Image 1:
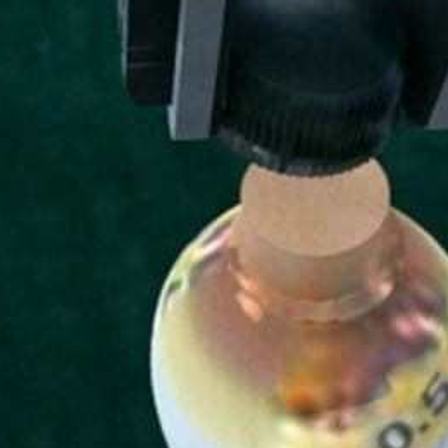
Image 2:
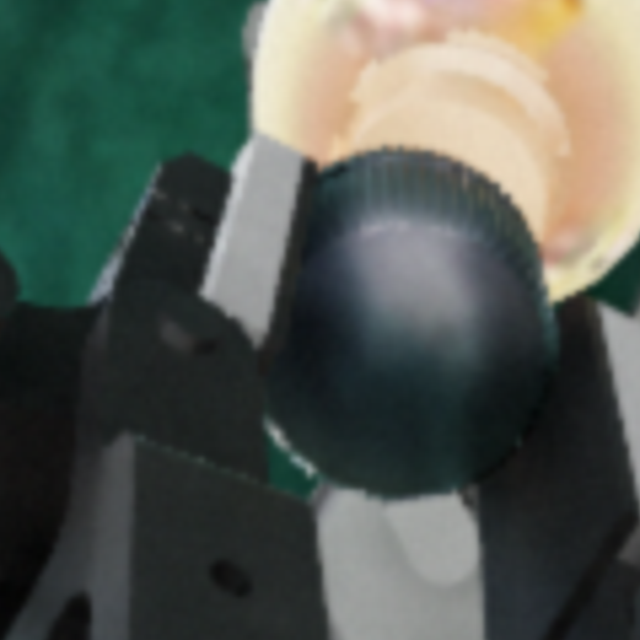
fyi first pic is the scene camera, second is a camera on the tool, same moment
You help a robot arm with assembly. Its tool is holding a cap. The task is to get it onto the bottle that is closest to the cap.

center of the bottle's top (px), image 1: [314, 193]
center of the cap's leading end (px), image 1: [301, 100]
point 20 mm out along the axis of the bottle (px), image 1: [313, 122]
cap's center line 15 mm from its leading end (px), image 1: [313, 34]
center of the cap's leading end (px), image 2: [397, 287]
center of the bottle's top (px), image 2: [440, 205]
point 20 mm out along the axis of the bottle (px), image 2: [426, 263]
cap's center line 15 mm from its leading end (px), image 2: [402, 351]
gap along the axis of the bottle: 27.4 mm
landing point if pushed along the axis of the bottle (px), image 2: [420, 204]
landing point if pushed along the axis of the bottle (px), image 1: [303, 200]
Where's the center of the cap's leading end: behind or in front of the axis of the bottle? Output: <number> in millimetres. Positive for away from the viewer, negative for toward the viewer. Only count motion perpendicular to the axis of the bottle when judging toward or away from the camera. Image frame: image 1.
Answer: -1.4
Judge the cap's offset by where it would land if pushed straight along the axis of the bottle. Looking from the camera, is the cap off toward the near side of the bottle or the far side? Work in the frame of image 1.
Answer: Near side
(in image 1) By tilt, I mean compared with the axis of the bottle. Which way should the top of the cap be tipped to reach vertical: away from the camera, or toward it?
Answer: toward
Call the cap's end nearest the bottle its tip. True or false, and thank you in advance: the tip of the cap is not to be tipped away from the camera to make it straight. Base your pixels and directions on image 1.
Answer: False
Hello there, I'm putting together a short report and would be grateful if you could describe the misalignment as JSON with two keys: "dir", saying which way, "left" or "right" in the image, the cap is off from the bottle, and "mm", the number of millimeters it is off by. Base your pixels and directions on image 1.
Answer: {"dir": "left", "mm": 1.9}
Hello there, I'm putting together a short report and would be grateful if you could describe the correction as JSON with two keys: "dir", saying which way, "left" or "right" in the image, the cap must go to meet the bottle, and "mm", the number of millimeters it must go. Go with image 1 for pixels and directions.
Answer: {"dir": "right", "mm": 1.9}
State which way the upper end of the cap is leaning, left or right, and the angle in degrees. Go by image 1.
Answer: Right, 7.5 degrees
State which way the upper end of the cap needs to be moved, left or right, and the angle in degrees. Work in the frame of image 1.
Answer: Left, 7.5 degrees
